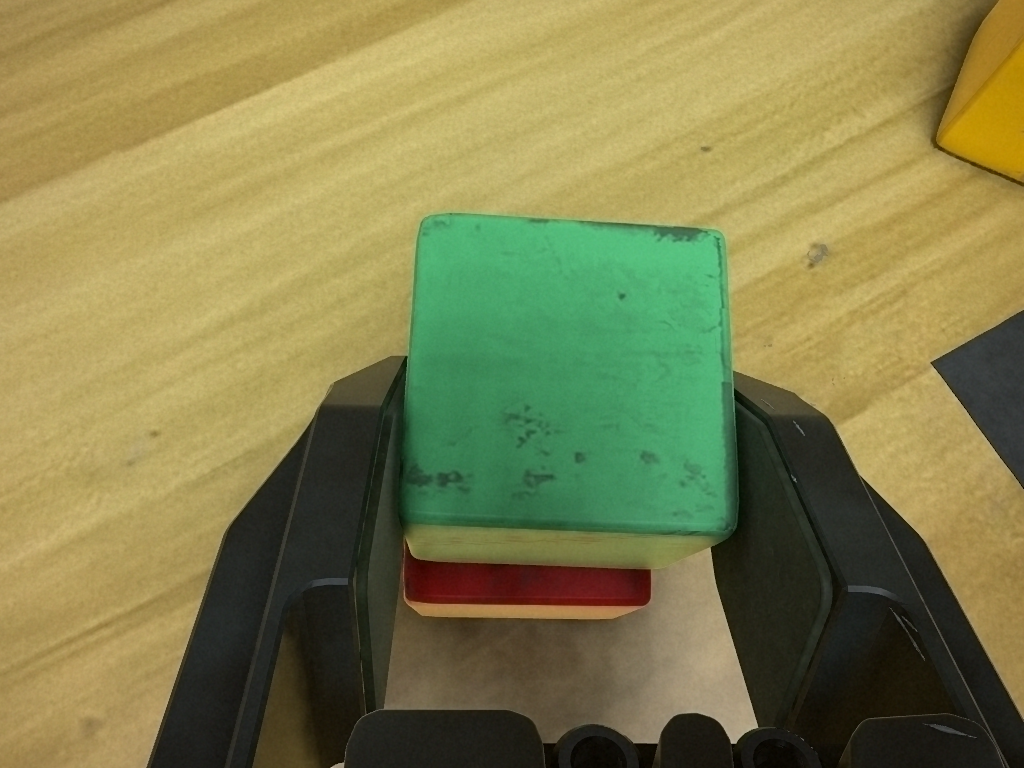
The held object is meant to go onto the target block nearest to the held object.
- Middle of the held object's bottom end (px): x=541, y=443
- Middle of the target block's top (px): x=529, y=480
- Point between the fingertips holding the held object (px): x=552, y=371
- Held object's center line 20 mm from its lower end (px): x=554, y=409
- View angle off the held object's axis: 15 deg
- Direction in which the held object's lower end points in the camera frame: [-0.06, 0.30, 0.95]
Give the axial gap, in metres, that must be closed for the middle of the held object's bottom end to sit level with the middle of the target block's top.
Can't tell exactly from nearly end-on: about 0.0000 to 0.0080 m. A look from the side would settle it.
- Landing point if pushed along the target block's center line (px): x=540, y=446
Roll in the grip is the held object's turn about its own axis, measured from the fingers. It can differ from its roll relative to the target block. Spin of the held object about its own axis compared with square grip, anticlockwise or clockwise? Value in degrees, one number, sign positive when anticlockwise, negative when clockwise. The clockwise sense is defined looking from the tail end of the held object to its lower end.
-1
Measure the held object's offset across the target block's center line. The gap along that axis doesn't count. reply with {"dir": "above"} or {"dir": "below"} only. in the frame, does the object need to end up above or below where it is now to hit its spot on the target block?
{"dir": "below"}
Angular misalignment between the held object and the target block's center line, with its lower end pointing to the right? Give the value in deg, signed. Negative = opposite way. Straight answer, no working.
-1
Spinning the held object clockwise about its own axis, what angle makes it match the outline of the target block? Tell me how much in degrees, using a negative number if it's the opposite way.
-1
